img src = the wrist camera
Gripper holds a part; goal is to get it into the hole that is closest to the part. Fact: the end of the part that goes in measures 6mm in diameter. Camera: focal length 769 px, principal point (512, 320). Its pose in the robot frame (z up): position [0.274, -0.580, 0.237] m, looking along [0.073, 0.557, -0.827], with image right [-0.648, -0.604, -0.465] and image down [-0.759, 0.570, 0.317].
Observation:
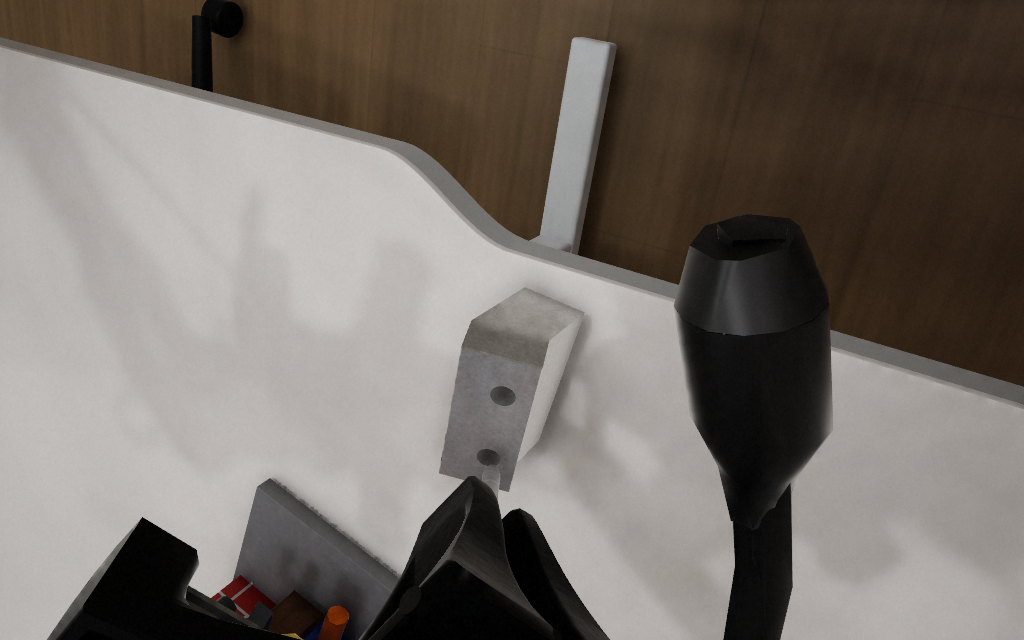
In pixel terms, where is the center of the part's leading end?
(492, 467)

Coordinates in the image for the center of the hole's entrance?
(488, 457)

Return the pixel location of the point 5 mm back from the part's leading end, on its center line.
(491, 476)

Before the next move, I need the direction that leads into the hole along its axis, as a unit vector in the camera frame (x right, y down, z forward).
[0.18, -0.58, 0.79]

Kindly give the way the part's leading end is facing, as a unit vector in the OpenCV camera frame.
[0.06, -0.48, 0.88]

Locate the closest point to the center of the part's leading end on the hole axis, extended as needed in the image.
(486, 465)

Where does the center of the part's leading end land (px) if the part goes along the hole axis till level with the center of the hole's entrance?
(494, 459)

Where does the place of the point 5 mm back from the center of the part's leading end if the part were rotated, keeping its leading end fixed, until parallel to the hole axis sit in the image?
(489, 478)

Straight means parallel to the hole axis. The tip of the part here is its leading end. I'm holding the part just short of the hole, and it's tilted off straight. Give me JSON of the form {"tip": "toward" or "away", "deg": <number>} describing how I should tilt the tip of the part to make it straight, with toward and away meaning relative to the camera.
{"tip": "toward", "deg": 9}

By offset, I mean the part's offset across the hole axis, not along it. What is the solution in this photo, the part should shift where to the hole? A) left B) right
A

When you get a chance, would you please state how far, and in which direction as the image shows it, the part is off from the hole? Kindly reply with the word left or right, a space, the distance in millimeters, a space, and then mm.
right 2.2 mm

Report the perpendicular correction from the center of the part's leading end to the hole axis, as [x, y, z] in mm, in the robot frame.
[1.8, 1.0, 0.8]

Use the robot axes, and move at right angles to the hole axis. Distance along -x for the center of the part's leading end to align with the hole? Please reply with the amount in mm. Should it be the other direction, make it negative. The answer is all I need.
-1.8

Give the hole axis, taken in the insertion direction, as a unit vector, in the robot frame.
[0.38, 0.00, -0.93]

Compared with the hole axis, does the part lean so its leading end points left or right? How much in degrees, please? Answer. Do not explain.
5° left

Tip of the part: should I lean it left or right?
Right.
